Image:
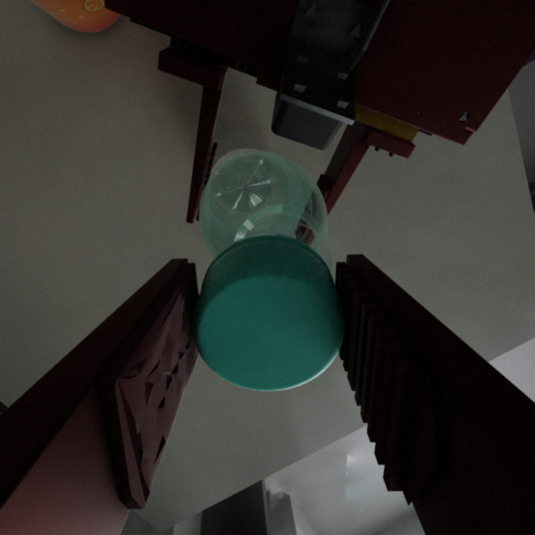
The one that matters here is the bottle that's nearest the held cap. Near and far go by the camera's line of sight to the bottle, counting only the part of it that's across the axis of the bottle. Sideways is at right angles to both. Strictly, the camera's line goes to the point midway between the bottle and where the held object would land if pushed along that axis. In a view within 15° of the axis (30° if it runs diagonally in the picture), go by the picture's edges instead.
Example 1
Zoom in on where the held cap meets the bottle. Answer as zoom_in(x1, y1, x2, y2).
zoom_in(200, 120, 430, 350)
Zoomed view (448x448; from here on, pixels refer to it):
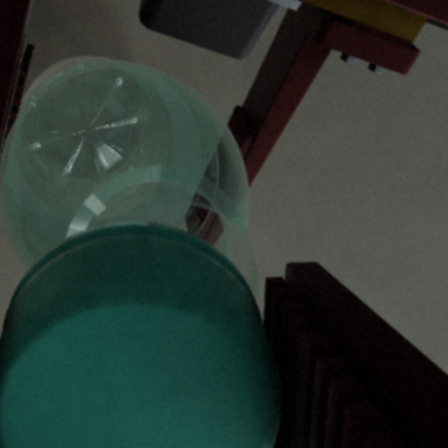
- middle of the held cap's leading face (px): [133, 341]
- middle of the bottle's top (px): [157, 260]
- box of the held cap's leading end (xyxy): [5, 222, 260, 442]
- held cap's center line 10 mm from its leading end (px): [133, 385]
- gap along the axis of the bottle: 32.2 mm
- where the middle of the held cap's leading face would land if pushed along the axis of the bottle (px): [109, 263]
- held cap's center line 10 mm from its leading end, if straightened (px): [144, 379]

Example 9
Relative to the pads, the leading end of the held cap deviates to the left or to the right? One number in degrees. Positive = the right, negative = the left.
0

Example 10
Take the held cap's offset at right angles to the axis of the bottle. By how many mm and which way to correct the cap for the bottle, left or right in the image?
8.1 mm right

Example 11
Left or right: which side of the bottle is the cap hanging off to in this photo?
left
